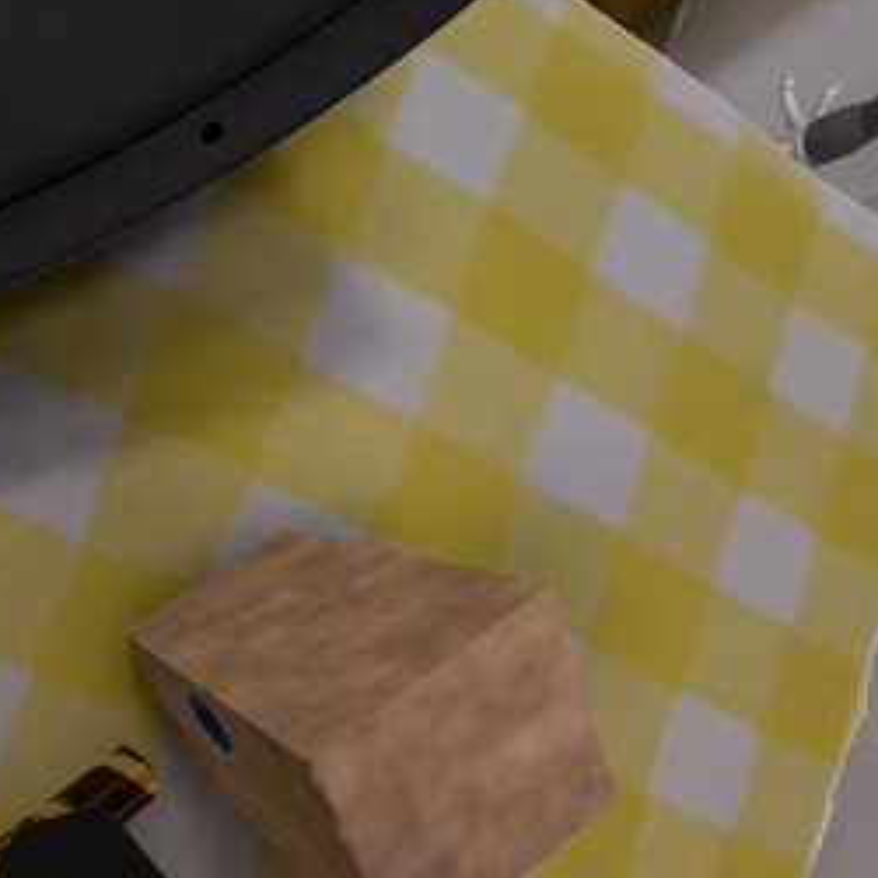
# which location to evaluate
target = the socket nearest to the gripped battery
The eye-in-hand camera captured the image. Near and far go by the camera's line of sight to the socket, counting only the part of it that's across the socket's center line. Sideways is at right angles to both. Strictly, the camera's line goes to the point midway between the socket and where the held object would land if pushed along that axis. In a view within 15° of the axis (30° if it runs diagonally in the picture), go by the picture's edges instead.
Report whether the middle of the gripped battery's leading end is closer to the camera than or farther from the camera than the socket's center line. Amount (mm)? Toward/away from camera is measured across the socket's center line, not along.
Hard to tell from this view: somewhere between 6 mm closer and 7 mm farther. I'd look again from closer, or from another side.

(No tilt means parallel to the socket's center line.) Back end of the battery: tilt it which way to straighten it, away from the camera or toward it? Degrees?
Away from the camera, 12°

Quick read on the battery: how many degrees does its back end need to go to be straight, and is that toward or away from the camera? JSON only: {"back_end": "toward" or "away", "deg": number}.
{"back_end": "away", "deg": 12}

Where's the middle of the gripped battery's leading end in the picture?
x=147, y=764

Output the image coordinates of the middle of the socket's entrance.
x=209, y=722

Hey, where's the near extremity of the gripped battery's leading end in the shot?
x=154, y=759

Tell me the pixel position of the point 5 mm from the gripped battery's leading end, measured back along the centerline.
x=124, y=782

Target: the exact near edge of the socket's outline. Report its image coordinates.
x=215, y=718

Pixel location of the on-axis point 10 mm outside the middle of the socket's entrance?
x=160, y=756

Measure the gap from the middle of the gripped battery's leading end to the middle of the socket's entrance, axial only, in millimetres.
13

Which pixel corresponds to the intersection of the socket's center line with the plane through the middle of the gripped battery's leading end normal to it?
x=148, y=764

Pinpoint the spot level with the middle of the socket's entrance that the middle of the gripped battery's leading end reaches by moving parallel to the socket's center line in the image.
x=207, y=723

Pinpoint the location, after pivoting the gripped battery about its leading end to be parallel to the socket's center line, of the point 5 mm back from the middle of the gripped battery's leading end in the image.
x=122, y=782
